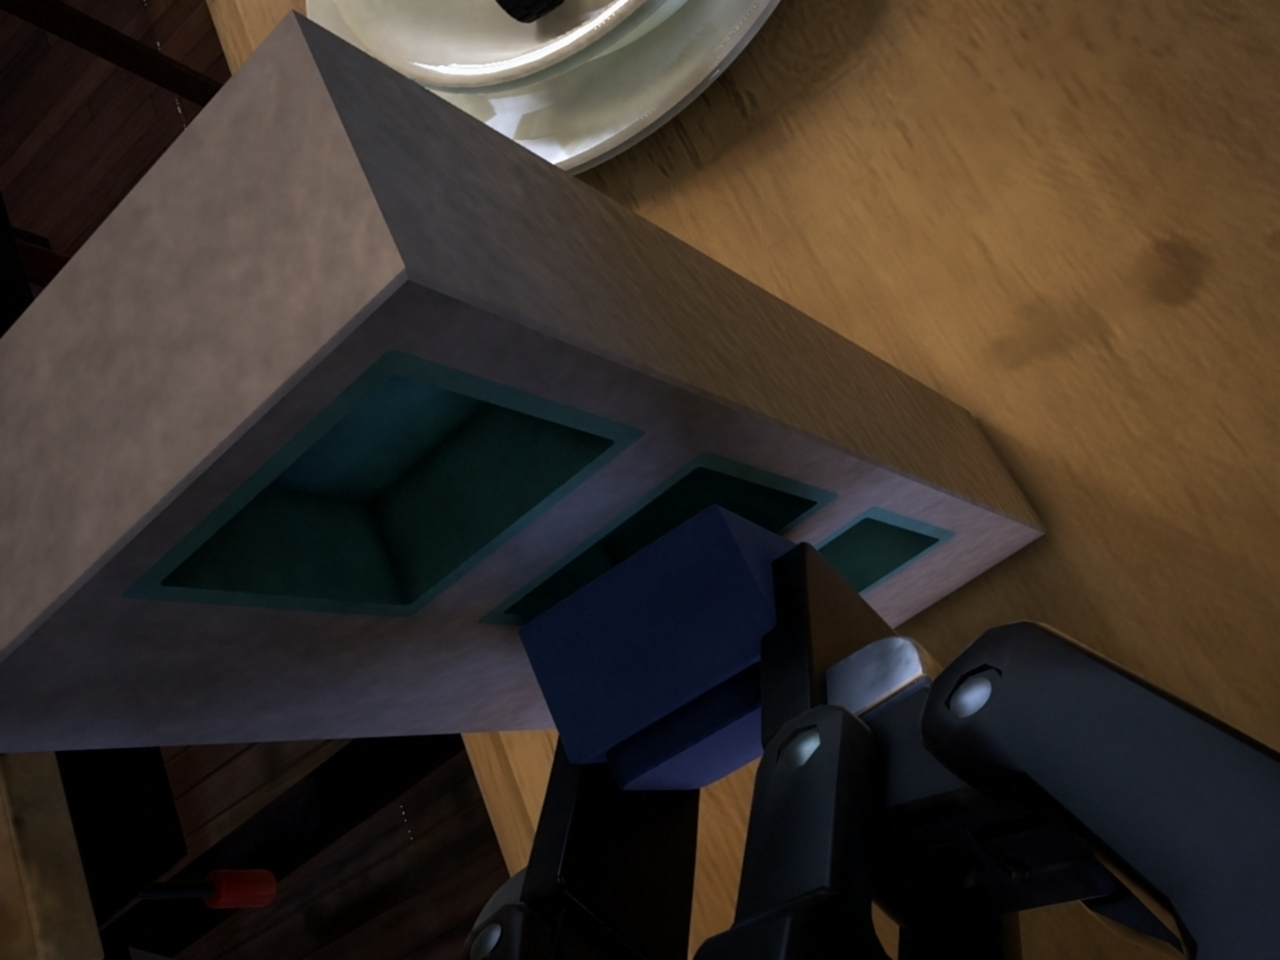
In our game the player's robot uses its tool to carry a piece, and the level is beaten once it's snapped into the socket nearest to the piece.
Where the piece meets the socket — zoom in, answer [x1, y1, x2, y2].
[370, 380, 950, 960]
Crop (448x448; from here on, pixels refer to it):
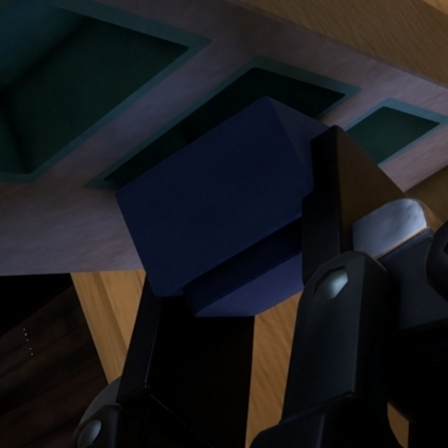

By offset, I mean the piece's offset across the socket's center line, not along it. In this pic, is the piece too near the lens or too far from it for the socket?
Too far

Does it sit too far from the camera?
Yes.

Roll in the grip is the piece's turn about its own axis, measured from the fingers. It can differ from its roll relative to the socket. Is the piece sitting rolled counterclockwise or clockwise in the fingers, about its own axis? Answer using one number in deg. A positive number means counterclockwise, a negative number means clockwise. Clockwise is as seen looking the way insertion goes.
-6

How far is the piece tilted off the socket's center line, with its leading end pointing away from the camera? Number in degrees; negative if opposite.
0

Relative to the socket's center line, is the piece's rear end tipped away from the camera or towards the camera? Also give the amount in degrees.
0°

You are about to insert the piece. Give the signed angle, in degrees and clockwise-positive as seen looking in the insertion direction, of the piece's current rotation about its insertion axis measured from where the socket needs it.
+7°

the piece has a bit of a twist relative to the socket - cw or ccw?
cw

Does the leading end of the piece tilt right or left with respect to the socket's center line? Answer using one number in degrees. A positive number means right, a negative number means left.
1

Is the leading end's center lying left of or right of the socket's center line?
left

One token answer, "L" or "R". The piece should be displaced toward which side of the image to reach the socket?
R

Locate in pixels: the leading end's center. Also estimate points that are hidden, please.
(229, 158)

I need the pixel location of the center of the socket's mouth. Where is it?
(229, 135)

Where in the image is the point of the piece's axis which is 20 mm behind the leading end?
(277, 260)

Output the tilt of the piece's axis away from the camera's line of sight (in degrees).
71°

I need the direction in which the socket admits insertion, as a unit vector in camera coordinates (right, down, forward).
[-0.41, -0.82, 0.41]

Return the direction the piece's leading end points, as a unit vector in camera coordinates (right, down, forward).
[-0.39, -0.82, 0.41]

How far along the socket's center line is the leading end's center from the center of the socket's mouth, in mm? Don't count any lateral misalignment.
1.4 mm

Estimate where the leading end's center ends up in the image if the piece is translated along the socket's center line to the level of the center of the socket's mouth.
(225, 151)

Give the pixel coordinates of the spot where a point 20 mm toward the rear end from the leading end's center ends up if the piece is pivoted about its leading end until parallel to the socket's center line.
(278, 260)
